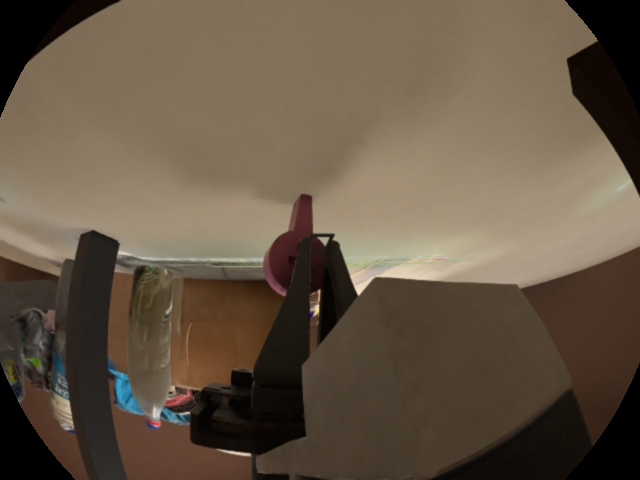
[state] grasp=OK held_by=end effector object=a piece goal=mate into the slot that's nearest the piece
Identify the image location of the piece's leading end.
[314, 253]

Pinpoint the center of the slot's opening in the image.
[301, 261]

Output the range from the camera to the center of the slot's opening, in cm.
14.8 cm

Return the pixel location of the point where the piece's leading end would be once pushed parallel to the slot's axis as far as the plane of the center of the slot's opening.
[307, 257]

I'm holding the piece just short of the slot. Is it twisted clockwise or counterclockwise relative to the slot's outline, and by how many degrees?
Counterclockwise, 8 degrees.

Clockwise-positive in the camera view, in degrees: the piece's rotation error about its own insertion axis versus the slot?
-8°

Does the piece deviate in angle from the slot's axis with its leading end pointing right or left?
Right

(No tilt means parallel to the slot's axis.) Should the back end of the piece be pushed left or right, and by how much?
Right, 11°

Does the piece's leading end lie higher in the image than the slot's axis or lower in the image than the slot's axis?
Higher

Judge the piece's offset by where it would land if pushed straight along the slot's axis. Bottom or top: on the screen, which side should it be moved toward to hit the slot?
bottom

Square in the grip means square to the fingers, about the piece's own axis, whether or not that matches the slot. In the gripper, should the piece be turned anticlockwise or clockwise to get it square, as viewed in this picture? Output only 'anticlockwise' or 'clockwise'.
clockwise

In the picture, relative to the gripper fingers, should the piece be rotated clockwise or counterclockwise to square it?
It should be rotated clockwise.

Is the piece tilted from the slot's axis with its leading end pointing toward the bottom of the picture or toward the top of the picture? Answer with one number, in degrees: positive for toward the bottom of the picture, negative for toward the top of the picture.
15

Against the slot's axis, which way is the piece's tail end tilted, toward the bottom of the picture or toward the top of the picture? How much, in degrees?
Up, 15°
